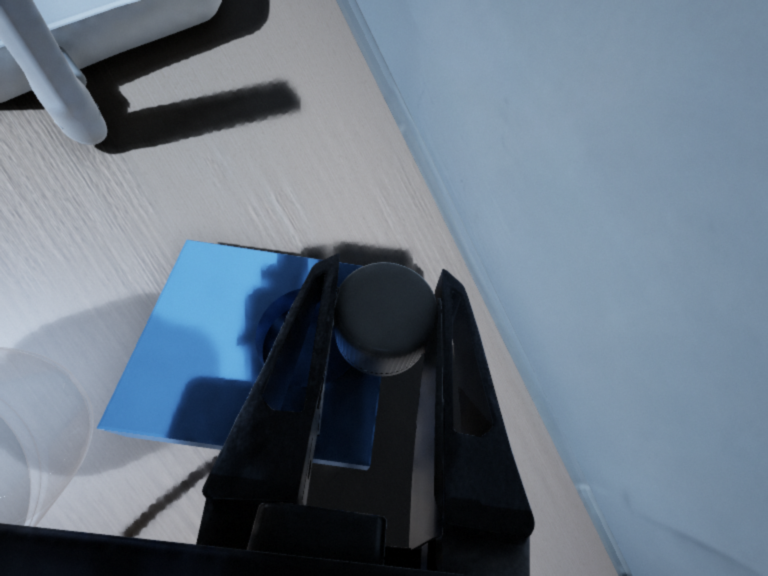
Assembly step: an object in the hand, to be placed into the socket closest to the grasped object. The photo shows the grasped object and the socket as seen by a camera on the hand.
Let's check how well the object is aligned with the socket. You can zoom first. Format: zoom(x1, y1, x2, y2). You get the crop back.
zoom(160, 120, 610, 570)
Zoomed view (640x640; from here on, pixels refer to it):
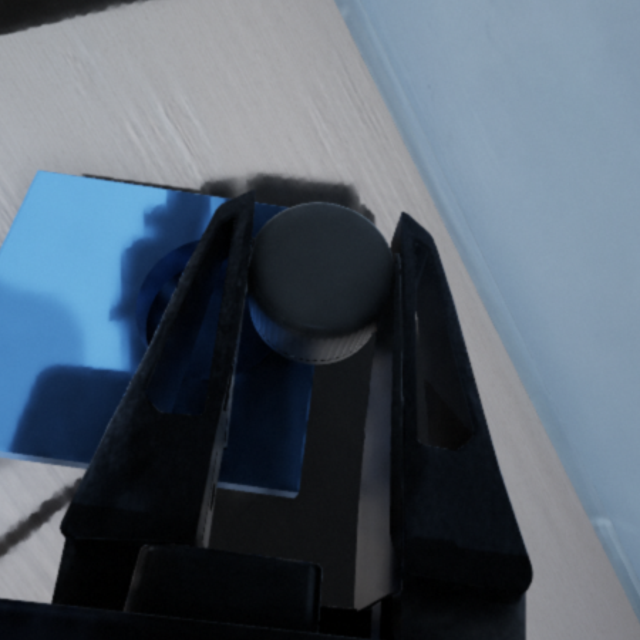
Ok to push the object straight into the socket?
No. Shift the object 22.8 mm to the left. Then push it straight in.
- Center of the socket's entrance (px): (213, 303)
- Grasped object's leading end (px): (315, 299)
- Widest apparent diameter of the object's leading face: 131 px
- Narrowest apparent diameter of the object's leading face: 121 px
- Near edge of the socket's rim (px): (209, 379)
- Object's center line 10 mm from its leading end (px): (318, 281)
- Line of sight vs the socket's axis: 22.9 degrees
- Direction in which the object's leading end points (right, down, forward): [-0.08, 0.48, 0.88]
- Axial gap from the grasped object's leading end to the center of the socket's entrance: 2.2 mm
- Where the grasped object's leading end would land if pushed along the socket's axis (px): (314, 303)
